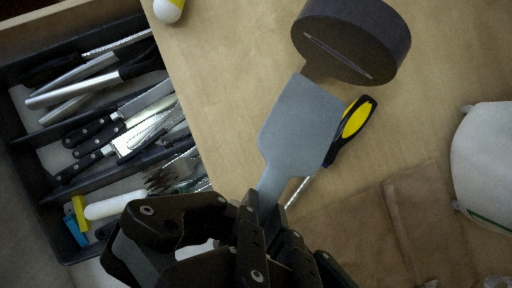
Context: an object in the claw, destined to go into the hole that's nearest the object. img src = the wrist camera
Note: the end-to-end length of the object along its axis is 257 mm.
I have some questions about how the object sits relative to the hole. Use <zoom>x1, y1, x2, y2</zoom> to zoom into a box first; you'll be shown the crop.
<zoom>150, 0, 420, 270</zoom>
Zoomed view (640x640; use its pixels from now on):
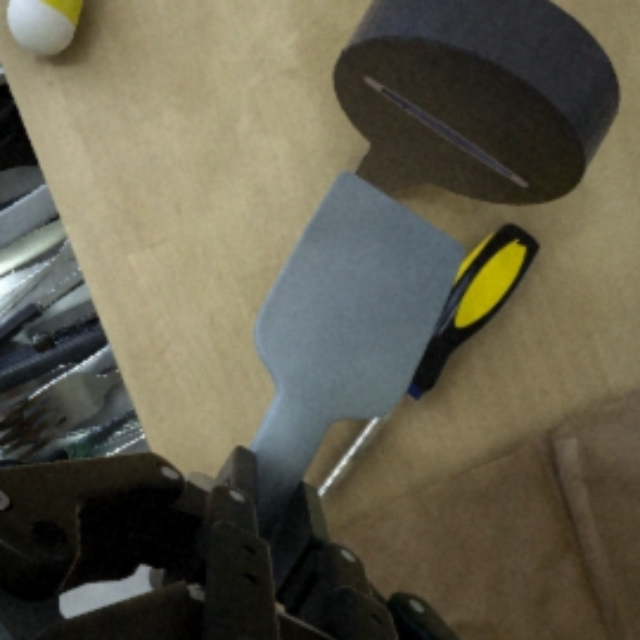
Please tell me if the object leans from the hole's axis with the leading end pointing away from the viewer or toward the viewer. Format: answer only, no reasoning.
away
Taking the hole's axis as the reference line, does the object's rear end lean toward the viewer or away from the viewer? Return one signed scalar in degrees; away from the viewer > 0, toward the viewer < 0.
-11
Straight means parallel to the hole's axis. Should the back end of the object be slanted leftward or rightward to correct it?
It should be slanted leftward.
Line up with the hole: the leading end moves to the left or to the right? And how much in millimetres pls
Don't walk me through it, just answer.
0.3 mm left
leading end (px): x=406, y=207
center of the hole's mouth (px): x=447, y=133
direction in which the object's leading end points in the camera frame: [0.46, -0.86, 0.22]
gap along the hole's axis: 30.9 mm
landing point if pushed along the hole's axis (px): x=448, y=133
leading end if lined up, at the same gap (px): x=405, y=207
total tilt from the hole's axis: 11°
